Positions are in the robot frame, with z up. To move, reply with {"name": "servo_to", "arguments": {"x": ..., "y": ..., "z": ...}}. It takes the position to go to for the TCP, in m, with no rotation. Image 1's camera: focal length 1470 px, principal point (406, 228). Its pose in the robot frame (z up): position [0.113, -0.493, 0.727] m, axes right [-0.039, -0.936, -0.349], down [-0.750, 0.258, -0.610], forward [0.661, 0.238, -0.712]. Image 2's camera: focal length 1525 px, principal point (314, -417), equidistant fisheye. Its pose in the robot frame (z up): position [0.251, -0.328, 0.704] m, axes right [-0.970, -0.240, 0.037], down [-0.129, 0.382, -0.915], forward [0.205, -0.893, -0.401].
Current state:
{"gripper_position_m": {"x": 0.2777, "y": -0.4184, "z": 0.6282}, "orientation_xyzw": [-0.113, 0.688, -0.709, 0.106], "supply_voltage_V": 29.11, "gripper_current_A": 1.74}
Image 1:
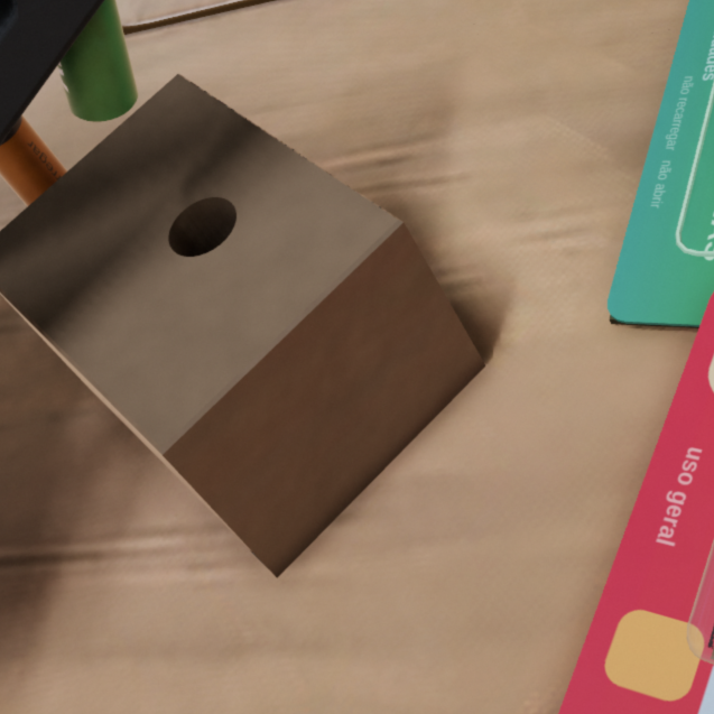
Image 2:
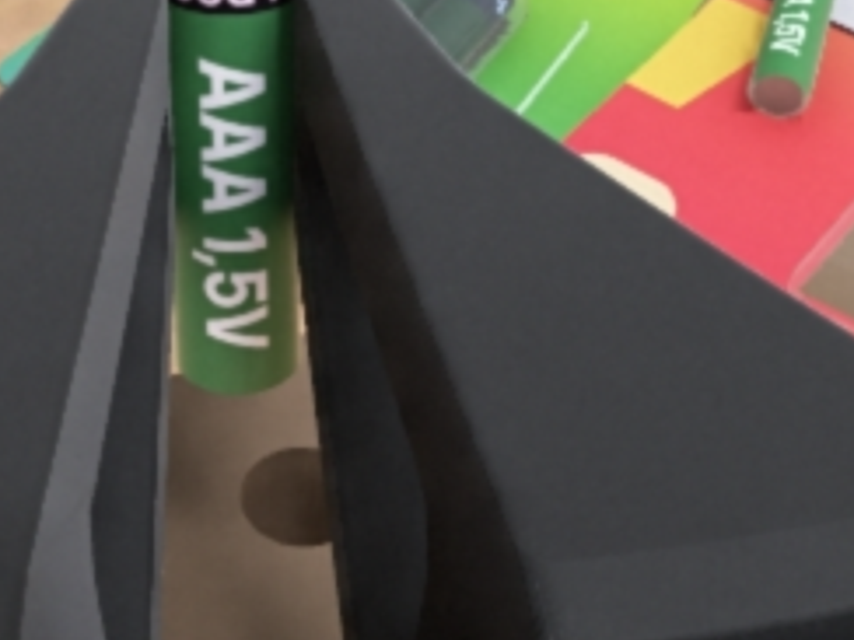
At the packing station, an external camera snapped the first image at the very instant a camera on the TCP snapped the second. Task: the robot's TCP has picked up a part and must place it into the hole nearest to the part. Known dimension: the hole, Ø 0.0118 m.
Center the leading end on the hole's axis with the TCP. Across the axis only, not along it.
{"name": "servo_to", "arguments": {"x": 0.2724, "y": -0.4223, "z": 0.6282}}
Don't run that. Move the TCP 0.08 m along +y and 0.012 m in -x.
{"name": "servo_to", "arguments": {"x": 0.2657, "y": -0.3384, "z": 0.6282}}
